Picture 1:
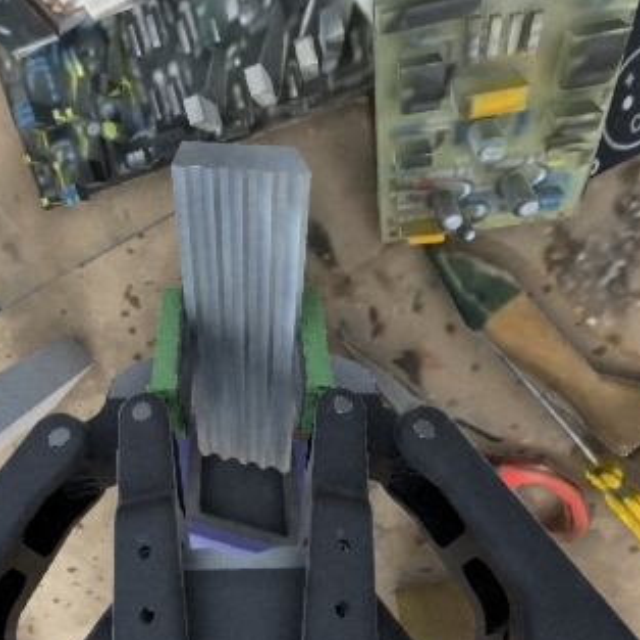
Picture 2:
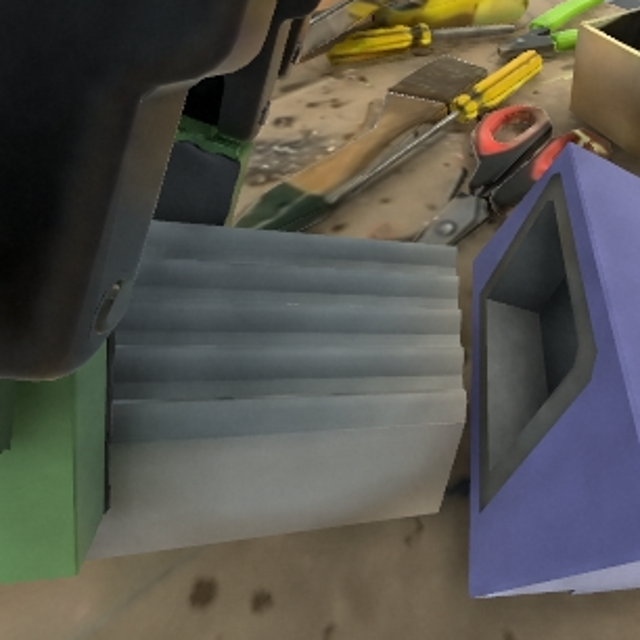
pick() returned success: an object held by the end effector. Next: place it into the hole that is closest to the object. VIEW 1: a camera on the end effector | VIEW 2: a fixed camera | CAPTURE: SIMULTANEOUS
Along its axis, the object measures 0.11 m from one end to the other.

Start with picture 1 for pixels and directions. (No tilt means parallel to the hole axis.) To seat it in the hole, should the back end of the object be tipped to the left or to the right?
right

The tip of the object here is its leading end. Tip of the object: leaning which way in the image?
Right

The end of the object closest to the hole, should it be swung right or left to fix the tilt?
It should be swung left.

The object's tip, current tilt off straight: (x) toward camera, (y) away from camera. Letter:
x

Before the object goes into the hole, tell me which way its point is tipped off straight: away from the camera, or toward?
Toward

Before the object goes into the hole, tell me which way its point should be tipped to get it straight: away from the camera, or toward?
Away

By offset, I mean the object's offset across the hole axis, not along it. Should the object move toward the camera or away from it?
toward

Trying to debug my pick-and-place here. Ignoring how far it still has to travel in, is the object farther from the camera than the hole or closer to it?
Farther

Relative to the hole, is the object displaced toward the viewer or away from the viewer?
Away from the viewer
